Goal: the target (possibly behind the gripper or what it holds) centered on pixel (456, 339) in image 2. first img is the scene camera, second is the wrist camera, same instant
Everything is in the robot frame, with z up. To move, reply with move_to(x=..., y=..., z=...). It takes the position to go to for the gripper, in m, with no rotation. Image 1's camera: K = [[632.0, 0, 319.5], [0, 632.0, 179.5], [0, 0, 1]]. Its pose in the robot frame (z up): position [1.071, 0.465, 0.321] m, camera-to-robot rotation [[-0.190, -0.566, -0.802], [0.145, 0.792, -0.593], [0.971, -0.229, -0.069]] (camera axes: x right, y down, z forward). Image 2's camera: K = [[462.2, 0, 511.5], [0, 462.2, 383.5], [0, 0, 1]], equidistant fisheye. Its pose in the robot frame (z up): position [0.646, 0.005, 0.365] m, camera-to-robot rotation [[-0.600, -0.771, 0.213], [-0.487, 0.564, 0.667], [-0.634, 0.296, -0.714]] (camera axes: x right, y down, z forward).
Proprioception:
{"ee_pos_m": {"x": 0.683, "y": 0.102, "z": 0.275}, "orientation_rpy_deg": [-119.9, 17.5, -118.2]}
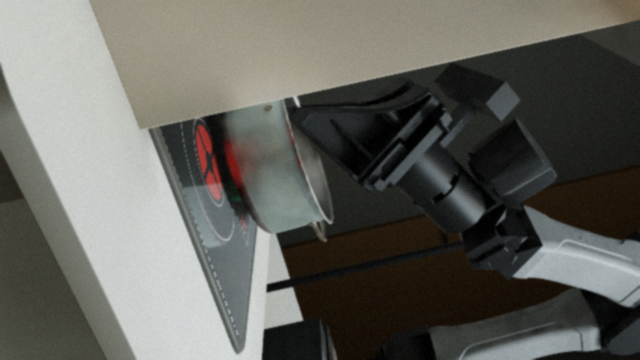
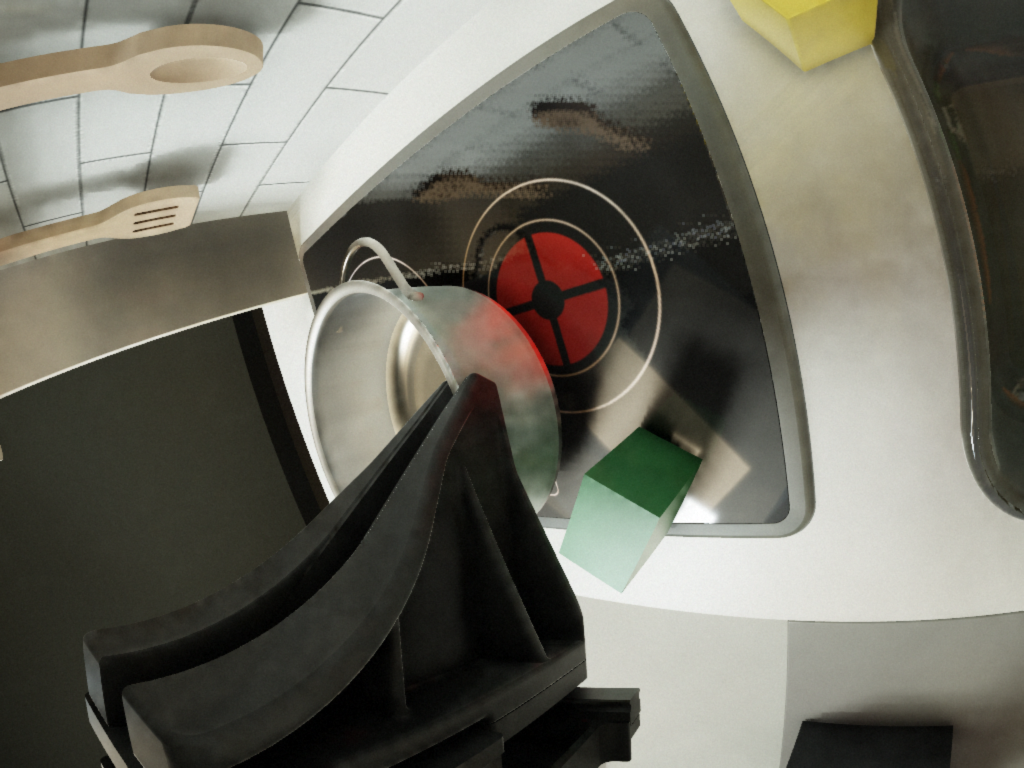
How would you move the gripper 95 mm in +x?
move_to(x=0.778, y=0.102, z=0.275)
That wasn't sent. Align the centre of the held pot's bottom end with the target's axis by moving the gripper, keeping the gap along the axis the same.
move_to(x=0.713, y=0.091, z=0.275)
